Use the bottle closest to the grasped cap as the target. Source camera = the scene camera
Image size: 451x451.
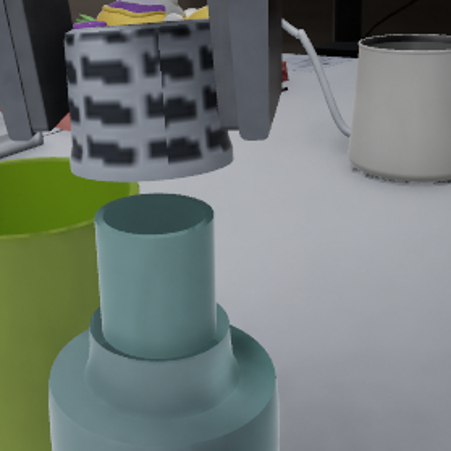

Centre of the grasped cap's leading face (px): (151, 162)
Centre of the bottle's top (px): (153, 213)
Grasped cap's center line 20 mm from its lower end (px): (142, 43)
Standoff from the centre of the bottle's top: 8 mm
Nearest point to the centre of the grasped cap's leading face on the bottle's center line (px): (151, 169)
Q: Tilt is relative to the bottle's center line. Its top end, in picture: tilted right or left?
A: left
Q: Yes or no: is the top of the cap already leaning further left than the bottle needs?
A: yes
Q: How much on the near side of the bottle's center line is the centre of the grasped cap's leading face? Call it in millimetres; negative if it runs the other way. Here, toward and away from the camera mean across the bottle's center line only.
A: -3
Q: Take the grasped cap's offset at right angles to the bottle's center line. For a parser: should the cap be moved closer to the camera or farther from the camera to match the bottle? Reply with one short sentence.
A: It should be moved closer to the camera.
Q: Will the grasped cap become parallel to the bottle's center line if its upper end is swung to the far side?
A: No
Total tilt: 6°
